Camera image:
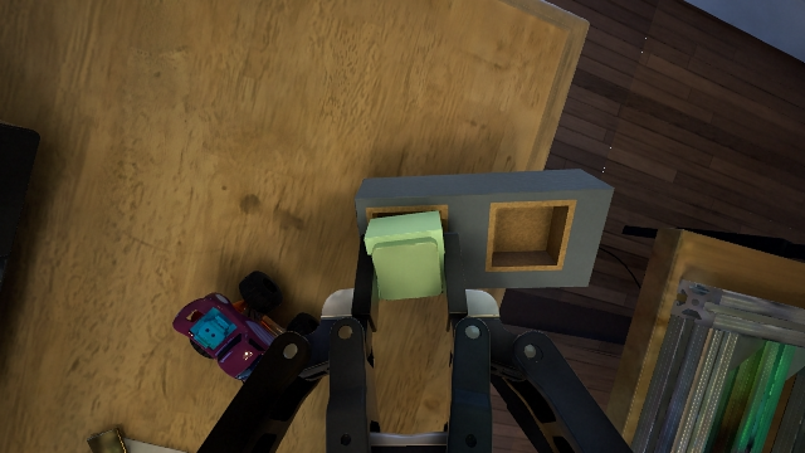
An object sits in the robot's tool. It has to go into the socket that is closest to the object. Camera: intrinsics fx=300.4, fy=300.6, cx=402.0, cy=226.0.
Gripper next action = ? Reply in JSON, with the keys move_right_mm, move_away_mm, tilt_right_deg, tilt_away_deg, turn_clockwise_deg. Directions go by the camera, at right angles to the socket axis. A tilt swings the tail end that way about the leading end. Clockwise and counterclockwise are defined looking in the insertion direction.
{"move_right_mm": -0.3, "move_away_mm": 0.2, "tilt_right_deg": 0, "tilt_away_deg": 0, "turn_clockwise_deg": 5}

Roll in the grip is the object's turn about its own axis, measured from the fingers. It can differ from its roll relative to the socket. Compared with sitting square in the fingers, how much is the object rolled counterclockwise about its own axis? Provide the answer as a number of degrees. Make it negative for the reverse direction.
6
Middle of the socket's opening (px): (408, 241)
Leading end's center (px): (408, 244)
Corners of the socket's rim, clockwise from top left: (372, 213), (441, 210), (441, 268), (378, 270)
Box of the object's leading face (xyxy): [370, 210, 445, 274]
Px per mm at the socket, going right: 2.1
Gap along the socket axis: 3 mm
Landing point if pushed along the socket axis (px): (409, 241)
